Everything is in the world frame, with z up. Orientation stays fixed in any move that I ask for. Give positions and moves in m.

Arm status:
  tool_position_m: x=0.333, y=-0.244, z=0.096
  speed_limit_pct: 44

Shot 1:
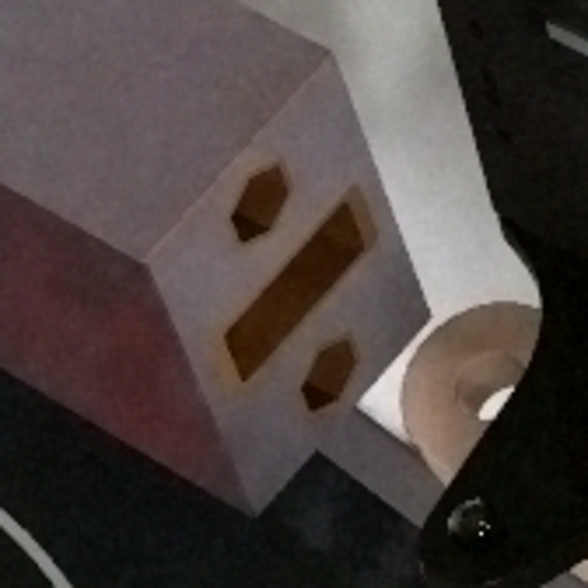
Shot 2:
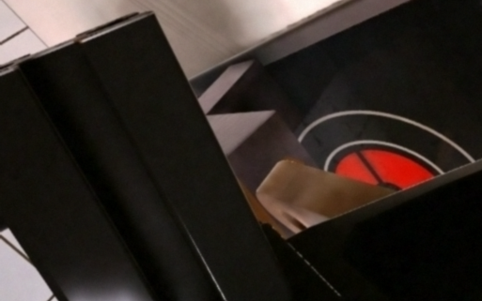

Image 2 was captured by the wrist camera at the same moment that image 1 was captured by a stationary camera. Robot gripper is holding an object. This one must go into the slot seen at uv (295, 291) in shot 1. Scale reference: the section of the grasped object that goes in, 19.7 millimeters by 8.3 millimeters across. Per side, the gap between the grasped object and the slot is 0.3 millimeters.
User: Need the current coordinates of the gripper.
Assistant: x=0.333, y=-0.244, z=0.096

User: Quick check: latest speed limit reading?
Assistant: 44%

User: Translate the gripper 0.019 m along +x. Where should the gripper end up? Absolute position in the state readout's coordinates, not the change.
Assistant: x=0.352, y=-0.244, z=0.096
